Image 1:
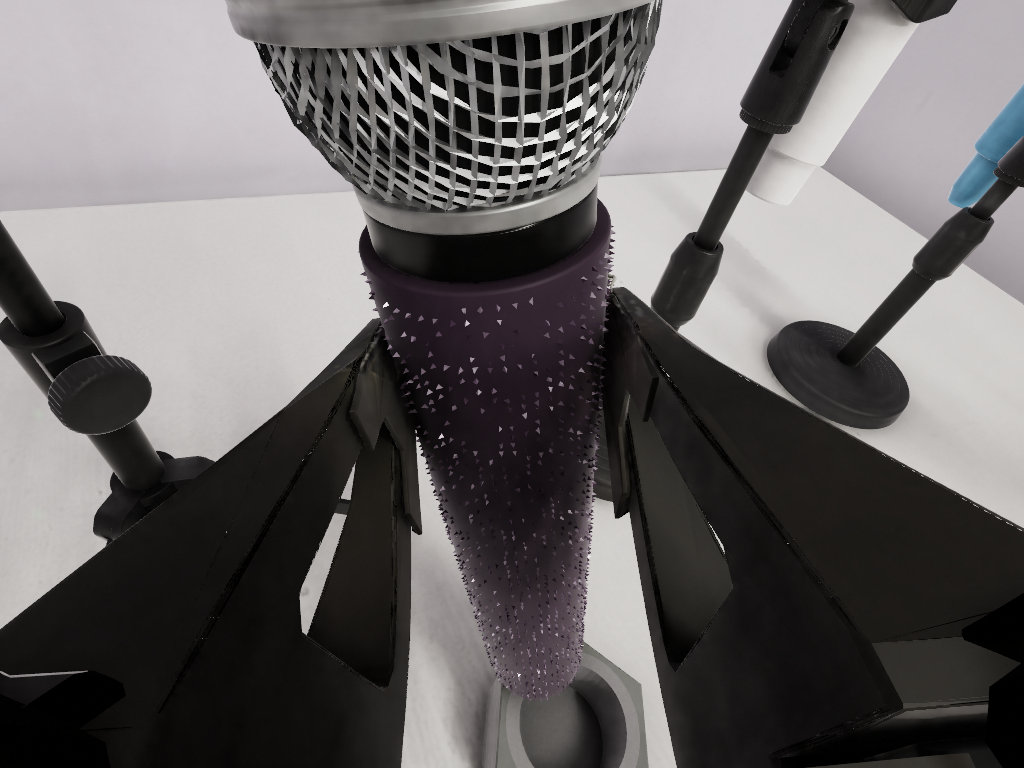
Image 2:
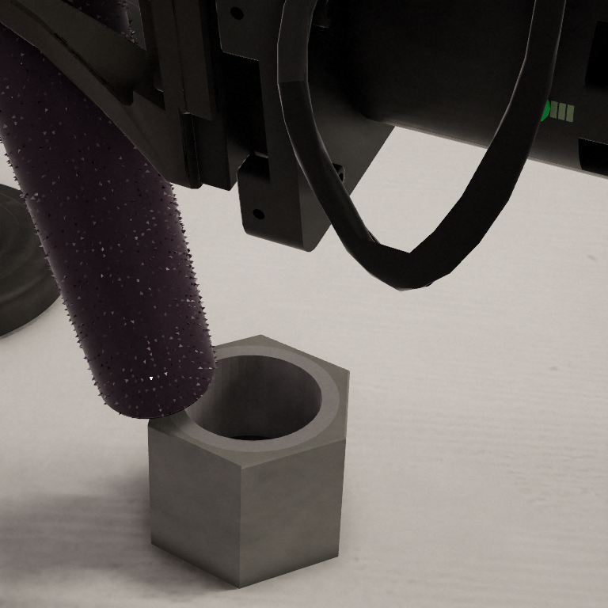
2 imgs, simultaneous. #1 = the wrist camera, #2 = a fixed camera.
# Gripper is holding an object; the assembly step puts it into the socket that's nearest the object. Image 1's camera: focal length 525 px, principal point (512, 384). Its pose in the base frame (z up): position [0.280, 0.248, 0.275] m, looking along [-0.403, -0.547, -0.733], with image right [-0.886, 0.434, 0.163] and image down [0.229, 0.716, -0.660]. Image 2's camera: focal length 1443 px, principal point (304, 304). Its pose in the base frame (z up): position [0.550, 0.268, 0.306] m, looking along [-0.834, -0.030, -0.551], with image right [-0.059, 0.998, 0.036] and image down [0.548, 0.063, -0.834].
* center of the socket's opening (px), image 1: (573, 723)
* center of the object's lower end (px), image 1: (535, 650)
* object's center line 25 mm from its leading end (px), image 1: (532, 625)
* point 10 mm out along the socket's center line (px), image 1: (580, 718)
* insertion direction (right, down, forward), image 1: [-0.16, 0.66, 0.73]
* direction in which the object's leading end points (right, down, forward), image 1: [0.08, 0.72, 0.69]
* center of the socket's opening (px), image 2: (251, 396)
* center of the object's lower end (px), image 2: (157, 376)
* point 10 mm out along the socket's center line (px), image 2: (252, 368)
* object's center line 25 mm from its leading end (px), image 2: (138, 315)
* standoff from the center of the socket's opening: 8.0 mm
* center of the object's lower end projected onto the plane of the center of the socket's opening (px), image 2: (158, 398)
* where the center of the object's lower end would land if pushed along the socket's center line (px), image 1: (531, 656)
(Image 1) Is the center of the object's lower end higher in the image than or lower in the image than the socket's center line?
higher
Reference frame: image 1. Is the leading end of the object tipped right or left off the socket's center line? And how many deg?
14° right
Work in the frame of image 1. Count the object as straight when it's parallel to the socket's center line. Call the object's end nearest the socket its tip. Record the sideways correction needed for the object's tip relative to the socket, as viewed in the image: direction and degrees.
Left, 14°
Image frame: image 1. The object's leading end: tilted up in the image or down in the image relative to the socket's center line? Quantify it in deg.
5° down
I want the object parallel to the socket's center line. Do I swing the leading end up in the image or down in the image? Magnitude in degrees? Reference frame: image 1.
5° up
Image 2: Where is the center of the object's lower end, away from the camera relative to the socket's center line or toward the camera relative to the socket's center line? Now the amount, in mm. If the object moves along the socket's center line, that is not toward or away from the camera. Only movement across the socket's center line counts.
0.7 mm toward
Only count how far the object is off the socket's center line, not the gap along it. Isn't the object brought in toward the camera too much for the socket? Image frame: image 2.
Yes
